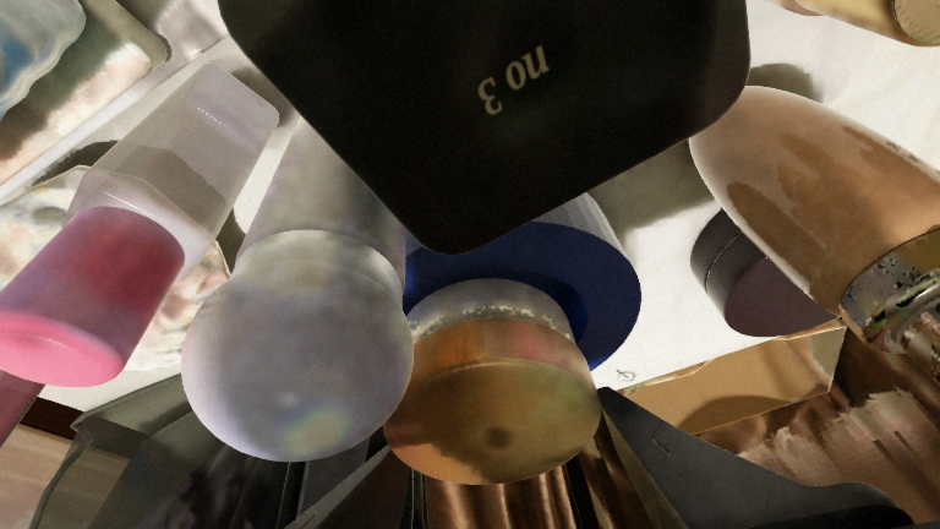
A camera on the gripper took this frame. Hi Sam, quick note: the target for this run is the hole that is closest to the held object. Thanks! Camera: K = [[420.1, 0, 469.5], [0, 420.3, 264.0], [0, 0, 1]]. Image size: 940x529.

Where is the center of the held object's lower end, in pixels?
[484, 344]
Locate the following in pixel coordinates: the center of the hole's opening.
[502, 333]
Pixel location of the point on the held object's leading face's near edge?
[471, 277]
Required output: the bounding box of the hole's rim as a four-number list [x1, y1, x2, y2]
[416, 272, 587, 380]
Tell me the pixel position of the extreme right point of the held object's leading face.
[569, 331]
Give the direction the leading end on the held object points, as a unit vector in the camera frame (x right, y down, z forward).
[-0.05, -0.59, 0.81]
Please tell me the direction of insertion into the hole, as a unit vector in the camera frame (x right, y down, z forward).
[-0.10, -0.68, 0.73]
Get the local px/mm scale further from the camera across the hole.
1.5
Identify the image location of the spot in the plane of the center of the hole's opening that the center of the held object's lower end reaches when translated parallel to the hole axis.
[482, 330]
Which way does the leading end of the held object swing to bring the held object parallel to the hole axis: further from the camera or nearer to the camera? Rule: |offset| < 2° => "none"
nearer
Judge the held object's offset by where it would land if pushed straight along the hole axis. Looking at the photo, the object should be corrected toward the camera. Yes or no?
No
